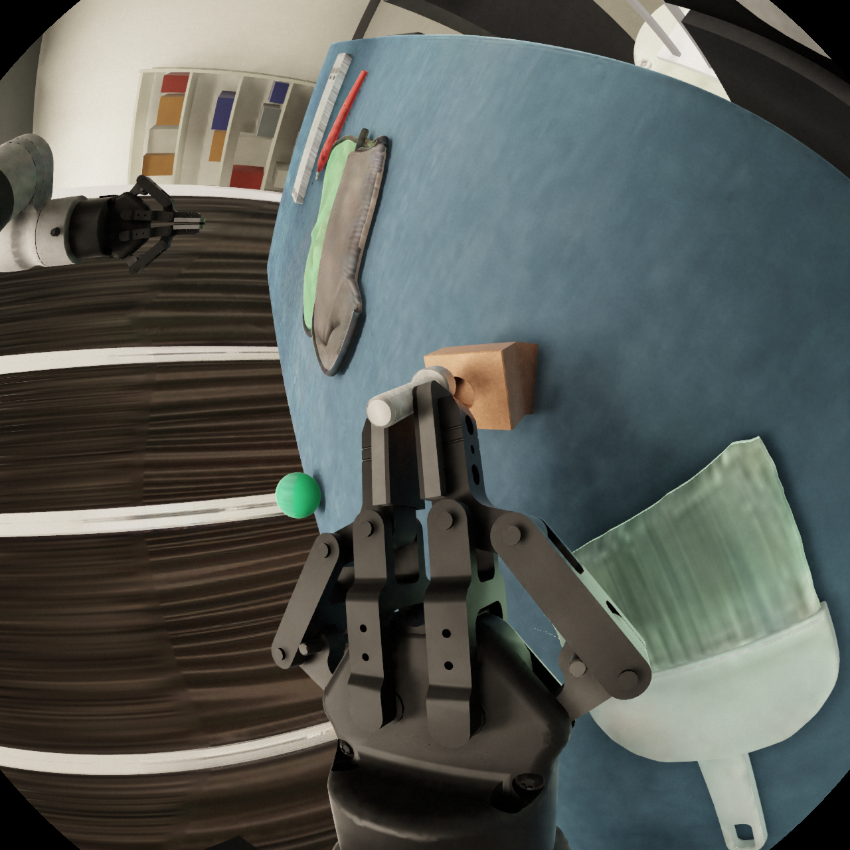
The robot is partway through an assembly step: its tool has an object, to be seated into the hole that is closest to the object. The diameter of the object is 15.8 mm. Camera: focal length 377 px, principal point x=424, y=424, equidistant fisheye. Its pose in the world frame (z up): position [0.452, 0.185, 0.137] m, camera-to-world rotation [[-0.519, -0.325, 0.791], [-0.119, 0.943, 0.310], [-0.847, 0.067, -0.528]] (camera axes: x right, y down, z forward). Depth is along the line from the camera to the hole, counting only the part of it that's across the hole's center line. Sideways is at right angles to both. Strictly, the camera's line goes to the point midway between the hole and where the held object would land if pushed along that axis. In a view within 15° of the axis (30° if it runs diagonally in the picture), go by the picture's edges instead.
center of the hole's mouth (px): x=456, y=395
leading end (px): x=437, y=384
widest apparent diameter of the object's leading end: 39 px
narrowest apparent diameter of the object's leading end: 36 px
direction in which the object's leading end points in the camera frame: [0.37, -0.26, 0.89]
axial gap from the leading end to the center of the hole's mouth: 14.5 mm
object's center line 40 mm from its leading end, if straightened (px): x=376, y=421
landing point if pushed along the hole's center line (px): x=454, y=375

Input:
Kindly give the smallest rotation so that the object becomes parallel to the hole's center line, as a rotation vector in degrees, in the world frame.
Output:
[-8, 9, -6]

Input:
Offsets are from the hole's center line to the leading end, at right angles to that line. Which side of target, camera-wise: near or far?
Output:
Near.

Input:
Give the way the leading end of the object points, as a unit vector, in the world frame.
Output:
[0.60, -0.01, -0.80]

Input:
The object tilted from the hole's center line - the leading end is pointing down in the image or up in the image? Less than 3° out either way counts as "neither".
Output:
neither

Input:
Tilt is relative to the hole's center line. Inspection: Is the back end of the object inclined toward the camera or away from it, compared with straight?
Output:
The back end is inclined 13° toward the camera.
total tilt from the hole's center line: 13°
